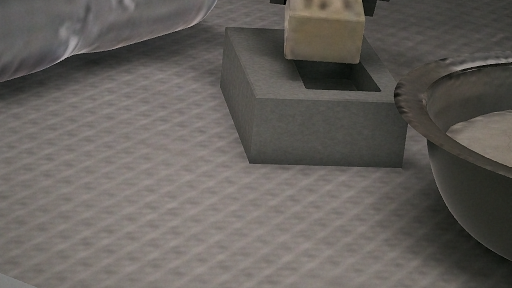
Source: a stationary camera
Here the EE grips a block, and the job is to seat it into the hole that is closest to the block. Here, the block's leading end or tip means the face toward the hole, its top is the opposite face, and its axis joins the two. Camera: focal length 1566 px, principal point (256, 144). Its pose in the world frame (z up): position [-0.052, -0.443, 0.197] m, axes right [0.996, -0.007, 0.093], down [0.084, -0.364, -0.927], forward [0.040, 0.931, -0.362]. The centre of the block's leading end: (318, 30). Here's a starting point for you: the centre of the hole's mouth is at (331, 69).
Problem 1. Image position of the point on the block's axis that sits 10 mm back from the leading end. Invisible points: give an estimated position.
(322, 5)
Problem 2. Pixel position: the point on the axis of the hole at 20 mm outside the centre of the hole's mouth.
(338, 15)
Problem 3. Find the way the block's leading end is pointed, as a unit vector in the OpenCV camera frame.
[-0.09, 0.82, 0.57]
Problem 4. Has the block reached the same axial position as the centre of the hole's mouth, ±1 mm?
no
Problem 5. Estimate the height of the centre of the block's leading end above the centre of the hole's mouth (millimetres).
13 mm
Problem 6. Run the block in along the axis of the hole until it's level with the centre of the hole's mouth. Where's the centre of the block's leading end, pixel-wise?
(315, 64)
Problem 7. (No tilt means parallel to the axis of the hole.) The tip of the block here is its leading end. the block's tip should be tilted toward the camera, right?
yes
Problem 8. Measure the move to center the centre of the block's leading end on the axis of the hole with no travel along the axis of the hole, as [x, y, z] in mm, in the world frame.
[5.8, -4.6, 0.0]
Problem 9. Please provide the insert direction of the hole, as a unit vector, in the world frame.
[0.00, 0.00, -1.00]
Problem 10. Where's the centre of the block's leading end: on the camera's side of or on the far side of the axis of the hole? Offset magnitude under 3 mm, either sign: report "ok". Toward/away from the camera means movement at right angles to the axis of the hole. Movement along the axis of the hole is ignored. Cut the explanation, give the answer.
far side
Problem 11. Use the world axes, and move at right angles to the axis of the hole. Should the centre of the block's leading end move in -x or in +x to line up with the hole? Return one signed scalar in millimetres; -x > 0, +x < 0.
-6
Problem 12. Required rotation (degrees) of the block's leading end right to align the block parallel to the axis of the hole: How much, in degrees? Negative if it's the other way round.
1
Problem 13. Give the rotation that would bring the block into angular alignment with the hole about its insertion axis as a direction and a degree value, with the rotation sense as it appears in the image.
anticlockwise 7 deg
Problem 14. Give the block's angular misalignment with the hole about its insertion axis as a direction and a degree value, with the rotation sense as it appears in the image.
clockwise 7 deg
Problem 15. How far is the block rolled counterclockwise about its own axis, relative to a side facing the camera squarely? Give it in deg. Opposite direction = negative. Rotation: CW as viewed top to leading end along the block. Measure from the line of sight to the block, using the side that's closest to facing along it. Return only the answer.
6
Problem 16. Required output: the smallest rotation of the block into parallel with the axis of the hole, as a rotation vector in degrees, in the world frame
[-13, 0, 0]
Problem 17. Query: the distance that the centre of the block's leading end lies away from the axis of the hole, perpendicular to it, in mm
7 mm
